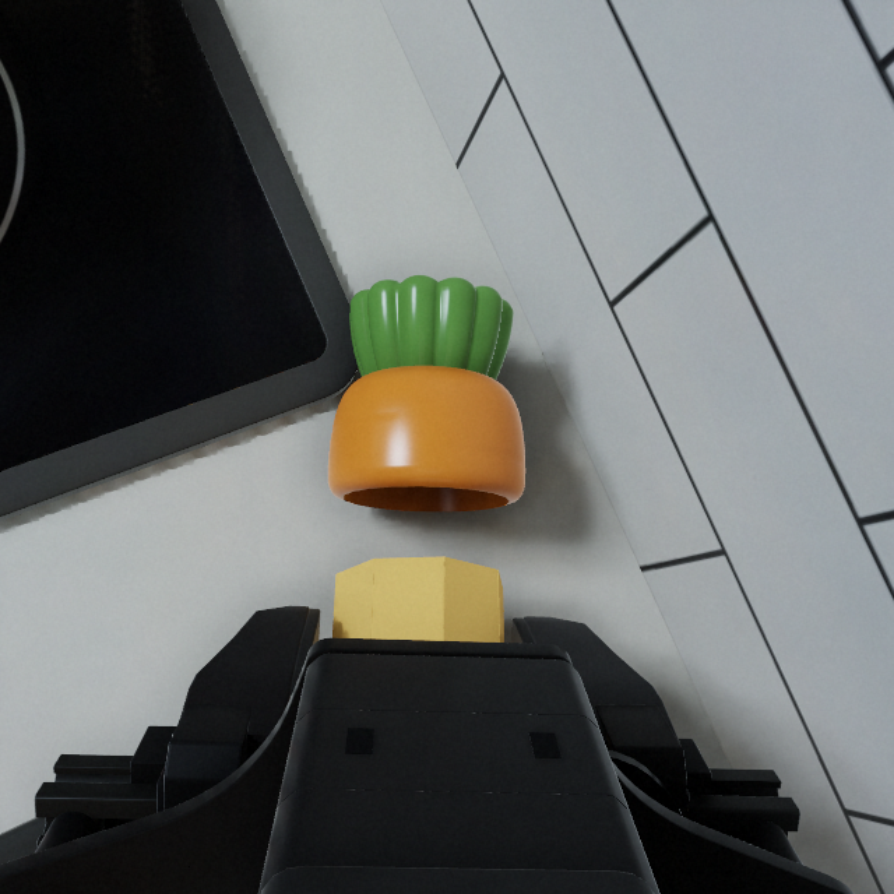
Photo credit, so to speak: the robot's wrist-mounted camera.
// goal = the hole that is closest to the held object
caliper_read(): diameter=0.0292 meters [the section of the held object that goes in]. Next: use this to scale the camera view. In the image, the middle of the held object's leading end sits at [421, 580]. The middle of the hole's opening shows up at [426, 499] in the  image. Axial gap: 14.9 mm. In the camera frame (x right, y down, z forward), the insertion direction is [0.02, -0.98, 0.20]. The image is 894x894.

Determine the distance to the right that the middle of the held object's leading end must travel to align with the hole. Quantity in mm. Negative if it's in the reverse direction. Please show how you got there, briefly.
Leading end at [421, 580], hole at [426, 499]
Gap along the axis ≈ 14.9 mm
Pushed straight in, it lands at [423, 499]
Its miss has a component of 2.5 px to the left
Scale that way ≈ 5.38 px/mm
Offset = 2.5 / 5.38 = 0.5 mm
Answer: 0.5
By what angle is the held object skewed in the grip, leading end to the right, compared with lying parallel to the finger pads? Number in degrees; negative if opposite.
0
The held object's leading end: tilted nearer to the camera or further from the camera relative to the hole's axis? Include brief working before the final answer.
If it were straight, the held object would be seen about 86° from end-on
It's seen about 74° from end-on
Its tail end leans 86 - 74 = 12° nearer to the camera, so its leading end points further from the camera
Answer: further
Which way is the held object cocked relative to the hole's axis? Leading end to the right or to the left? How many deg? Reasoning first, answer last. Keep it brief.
Leading end at [421, 580]
10 mm back along its center line: [420, 635]
If it were straight, that would be at [420, 636]
The difference has a component of 0.1 px to the right
At about 5.57 px/mm, that's 0.1 / 5.57 = 0.0 mm
Its tail end leans asin(0.0 / 10) = 0° that way
Answer: 0°
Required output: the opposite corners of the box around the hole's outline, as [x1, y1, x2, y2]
[343, 486, 509, 511]
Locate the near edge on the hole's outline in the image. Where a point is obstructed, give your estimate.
[426, 486]
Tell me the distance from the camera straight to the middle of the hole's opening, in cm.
17.7 cm
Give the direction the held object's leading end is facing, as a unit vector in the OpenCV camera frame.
[0.01, -0.92, 0.40]
